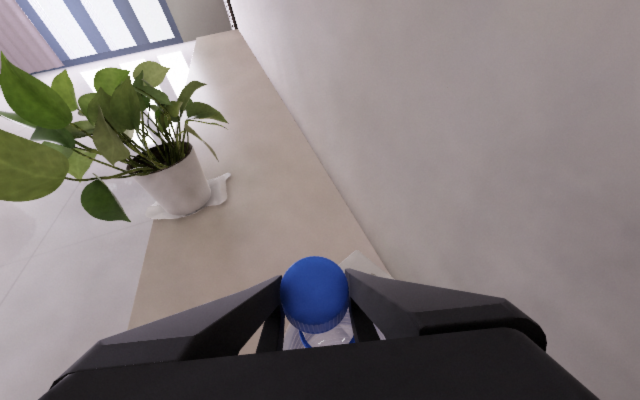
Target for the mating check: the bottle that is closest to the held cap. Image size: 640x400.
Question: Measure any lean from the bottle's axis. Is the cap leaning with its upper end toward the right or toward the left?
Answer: Its upper end is leaning toward the right.
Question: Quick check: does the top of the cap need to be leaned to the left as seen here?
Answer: Yes.
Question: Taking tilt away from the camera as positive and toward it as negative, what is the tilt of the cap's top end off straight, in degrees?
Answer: -8°
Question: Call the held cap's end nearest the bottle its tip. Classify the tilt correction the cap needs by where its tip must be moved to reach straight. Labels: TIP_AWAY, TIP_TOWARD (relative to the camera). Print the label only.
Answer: TIP_TOWARD
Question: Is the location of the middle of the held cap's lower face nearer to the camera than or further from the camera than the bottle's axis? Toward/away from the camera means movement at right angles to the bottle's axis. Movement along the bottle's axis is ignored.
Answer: further
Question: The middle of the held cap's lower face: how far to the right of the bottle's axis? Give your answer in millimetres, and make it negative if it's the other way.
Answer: -2.5
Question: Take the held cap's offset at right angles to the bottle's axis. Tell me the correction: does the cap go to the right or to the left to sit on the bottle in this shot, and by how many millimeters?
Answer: To the right, 2.5 millimeters
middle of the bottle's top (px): [326, 313]
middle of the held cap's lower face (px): [315, 297]
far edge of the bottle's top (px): [318, 288]
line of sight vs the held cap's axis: 19°
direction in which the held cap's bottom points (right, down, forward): [0.04, 0.64, 0.77]
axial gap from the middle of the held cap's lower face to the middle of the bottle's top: 7.0 mm
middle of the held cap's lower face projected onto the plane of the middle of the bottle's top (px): [317, 304]
